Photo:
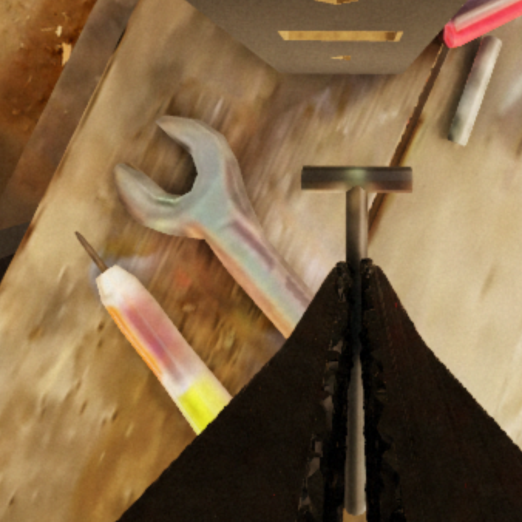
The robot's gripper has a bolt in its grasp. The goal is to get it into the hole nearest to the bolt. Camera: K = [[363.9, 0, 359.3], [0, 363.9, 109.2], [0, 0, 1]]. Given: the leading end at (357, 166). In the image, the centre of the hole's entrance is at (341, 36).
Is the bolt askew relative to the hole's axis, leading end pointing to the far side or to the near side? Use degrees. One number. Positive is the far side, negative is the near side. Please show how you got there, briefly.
If it were straight, the bolt would be seen about 96° from end-on
It's seen about 94° from end-on
Its tail end leans 96 - 94 = 2° to the near side, so its leading end points to the far side
Final answer: 2

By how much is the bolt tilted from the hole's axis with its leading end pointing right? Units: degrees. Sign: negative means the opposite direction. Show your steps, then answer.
Leading end at (357, 166)
50 mm back along its center line: (356, 370)
If it were straight, that would be at (356, 365)
The difference has a component of 0.3 px left
At about 4.01 px/mm, that's 0.3 / 4.01 = 0.1 mm
Its tail end leans asin(0.1 / 50) = 0° that way
Final answer: 0

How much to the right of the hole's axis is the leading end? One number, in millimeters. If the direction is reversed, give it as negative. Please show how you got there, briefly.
Leading end at (357, 166), hole at (341, 36)
Gap along the axis ≈ 35.2 mm
Pushed straight in, it lands at (357, 31)
Its miss has a component of 16.6 px right
Scale that way ≈ 3.7 px/mm
Offset = 16.6 / 3.7 = 4.5 mm
Final answer: 4.5

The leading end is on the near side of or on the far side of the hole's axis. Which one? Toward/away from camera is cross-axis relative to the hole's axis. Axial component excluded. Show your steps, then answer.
Leading end at (357, 166), hole at (341, 36)
Gap along the axis ≈ 35.2 mm
Pushed straight in, it lands at (357, 31)
Its miss has a component of 4.4 px to the near side
Scale that way ≈ 0.96 px/mm
Offset = 4.4 / 0.96 = 4.6 mm
Final answer: near side

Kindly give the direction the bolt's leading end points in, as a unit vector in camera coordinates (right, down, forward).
[0.00, -1.00, 0.09]

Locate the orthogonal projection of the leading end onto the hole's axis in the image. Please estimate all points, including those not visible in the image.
(340, 164)

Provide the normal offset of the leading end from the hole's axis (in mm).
6.4
